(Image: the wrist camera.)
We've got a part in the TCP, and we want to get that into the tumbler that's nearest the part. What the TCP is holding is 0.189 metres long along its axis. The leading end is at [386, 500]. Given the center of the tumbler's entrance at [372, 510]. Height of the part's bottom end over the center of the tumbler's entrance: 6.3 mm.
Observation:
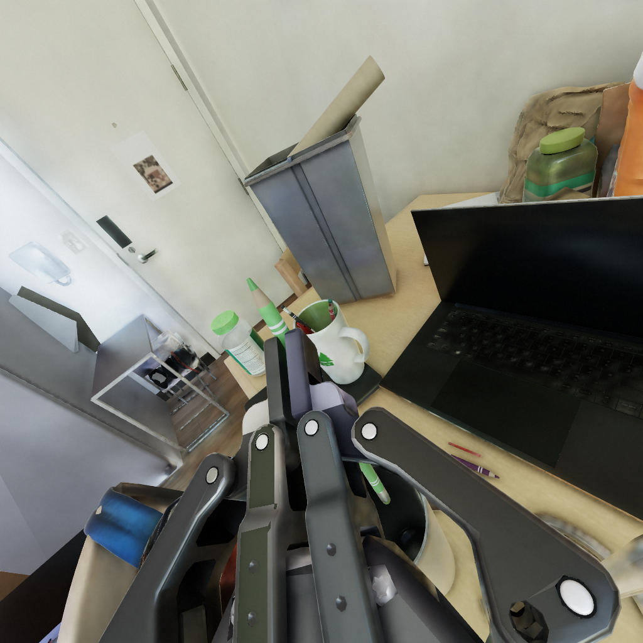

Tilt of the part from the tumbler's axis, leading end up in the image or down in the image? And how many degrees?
Down, 7.2°

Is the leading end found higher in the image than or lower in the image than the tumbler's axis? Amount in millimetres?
Higher, 3.5 mm

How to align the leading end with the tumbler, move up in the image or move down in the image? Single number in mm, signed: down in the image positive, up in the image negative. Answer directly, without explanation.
3.5

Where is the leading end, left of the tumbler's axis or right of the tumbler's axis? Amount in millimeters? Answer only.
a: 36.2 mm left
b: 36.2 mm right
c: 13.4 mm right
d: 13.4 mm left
c

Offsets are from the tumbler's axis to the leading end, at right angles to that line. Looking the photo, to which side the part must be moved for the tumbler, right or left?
Left

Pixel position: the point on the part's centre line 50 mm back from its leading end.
[364, 464]

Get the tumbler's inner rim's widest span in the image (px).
123 px

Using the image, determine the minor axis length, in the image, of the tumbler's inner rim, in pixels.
99 px

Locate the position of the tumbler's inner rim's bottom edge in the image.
[380, 580]

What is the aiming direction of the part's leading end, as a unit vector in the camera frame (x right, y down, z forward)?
[0.40, 0.77, 0.50]

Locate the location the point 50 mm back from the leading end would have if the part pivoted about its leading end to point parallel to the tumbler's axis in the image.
[364, 475]

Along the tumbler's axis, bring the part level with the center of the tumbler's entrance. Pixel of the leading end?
[388, 502]

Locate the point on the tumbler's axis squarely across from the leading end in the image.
[369, 508]
